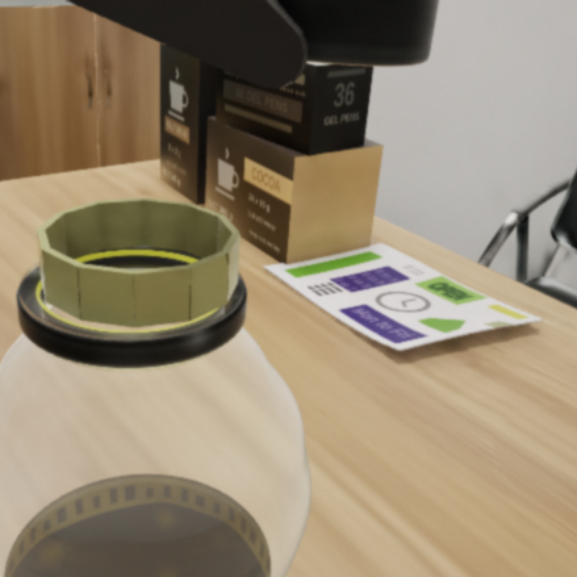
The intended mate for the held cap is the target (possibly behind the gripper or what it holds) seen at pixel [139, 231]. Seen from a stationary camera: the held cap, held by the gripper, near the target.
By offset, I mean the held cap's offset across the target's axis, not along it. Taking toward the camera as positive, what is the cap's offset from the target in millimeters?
9.4 mm
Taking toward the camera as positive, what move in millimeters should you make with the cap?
-9.4 mm
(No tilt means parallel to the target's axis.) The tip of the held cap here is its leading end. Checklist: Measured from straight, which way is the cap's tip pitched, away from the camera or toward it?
The tip is pitched 2° toward the camera.
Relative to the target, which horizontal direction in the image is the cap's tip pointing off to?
Left
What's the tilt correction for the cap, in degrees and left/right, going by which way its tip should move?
4° right
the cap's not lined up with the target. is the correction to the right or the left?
to the left
